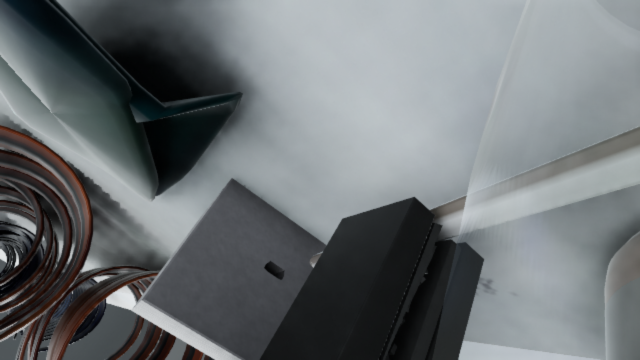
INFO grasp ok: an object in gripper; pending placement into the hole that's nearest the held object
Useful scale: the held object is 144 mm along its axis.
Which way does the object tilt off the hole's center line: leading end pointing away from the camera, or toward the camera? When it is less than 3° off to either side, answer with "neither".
Toward

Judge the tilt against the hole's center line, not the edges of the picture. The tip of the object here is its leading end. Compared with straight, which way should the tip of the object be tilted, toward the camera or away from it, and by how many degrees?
Away from the camera, 6°

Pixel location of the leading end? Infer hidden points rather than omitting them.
[316, 264]

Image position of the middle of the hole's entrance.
[275, 270]

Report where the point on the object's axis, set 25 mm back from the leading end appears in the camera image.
[363, 248]

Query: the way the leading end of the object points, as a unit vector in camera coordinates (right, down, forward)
[-0.55, 0.36, 0.75]

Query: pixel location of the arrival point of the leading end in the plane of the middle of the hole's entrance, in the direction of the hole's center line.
[277, 278]

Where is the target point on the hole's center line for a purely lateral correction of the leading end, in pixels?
[313, 254]

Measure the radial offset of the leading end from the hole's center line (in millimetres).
3 mm

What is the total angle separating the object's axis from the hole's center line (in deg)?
6°
